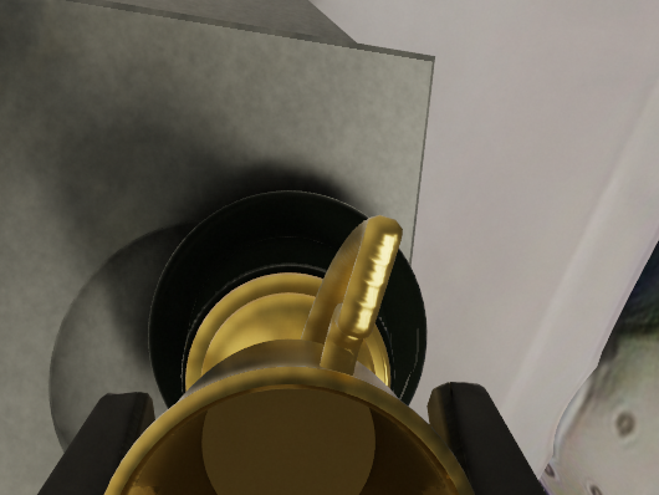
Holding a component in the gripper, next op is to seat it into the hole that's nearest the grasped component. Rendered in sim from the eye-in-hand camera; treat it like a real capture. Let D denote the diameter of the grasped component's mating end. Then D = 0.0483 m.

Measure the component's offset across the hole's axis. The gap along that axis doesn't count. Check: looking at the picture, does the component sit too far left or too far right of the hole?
Too far right
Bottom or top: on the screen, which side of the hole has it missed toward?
top
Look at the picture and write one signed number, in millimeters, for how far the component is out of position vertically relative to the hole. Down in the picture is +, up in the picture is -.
-7.4 mm
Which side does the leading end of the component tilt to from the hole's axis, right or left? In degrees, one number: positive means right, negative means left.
15
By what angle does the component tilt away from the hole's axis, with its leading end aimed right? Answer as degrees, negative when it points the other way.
15
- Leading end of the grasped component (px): (288,331)
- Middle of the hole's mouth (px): (202,371)
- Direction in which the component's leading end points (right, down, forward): [-0.02, 0.12, 0.99]
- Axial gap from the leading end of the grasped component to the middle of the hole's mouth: 0.0070 m
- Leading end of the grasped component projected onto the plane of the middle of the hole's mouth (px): (277,323)
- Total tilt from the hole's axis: 15°
